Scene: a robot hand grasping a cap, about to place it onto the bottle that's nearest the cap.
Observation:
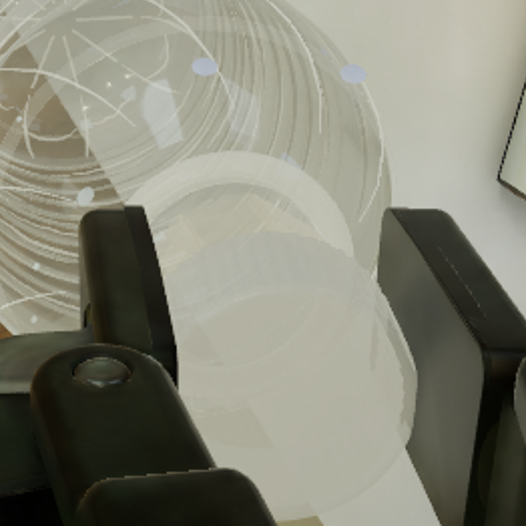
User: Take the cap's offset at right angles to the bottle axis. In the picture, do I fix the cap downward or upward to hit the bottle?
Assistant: Fix it upward in the picture.
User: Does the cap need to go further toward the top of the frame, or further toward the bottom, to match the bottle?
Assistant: Further toward the top
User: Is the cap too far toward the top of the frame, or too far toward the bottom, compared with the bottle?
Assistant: Too far toward the bottom
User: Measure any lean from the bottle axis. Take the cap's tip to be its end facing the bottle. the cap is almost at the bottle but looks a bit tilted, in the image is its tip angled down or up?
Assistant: its tip is angled up.
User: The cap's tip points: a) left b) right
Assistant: b
